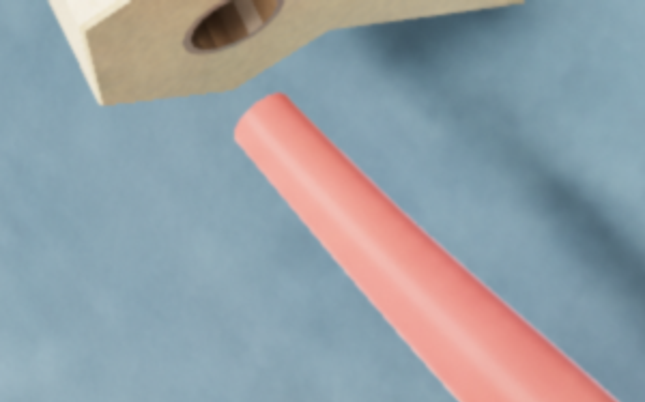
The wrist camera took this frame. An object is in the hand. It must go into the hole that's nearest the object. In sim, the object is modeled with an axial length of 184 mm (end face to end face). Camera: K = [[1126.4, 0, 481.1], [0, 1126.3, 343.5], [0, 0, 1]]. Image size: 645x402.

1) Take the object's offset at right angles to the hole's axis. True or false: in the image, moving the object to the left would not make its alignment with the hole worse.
False
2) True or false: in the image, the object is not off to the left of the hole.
False
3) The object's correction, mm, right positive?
2.2 mm
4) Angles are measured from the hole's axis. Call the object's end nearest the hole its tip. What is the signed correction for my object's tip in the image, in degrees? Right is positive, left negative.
15°
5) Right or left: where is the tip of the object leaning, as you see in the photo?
left
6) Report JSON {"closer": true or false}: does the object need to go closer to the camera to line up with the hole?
{"closer": true}
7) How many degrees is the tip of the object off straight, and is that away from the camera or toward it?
7°, away from the camera
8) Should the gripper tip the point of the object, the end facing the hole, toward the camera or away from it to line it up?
Toward the camera
